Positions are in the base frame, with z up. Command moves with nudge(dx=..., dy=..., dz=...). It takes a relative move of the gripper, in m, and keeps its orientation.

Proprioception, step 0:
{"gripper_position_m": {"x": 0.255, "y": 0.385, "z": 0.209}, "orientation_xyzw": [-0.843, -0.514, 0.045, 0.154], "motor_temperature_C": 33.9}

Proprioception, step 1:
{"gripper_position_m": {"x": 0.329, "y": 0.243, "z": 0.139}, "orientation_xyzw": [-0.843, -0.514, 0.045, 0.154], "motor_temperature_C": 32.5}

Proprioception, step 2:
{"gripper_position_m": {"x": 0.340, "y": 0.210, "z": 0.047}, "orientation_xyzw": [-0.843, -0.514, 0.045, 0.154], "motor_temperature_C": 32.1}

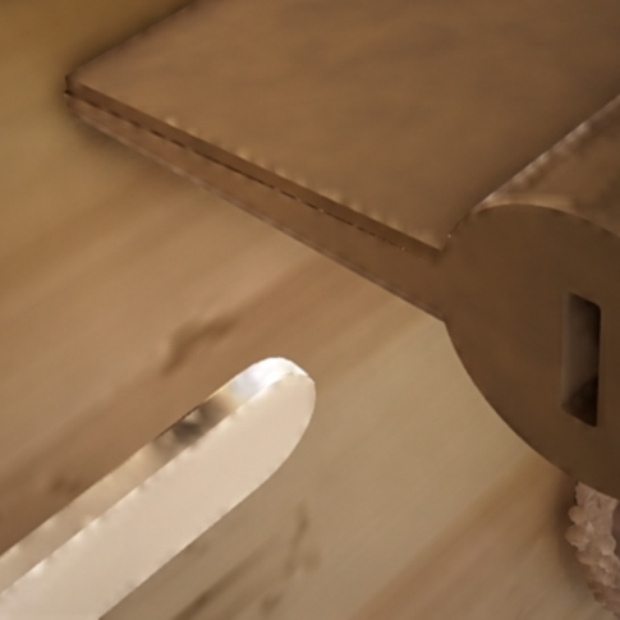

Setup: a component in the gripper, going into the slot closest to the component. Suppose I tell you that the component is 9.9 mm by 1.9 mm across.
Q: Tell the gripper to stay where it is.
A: nudge(dx=0.000, dy=0.000, dz=0.000)
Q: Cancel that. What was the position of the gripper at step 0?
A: {"x": 0.255, "y": 0.385, "z": 0.209}
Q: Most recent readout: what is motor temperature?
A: 32.1 C
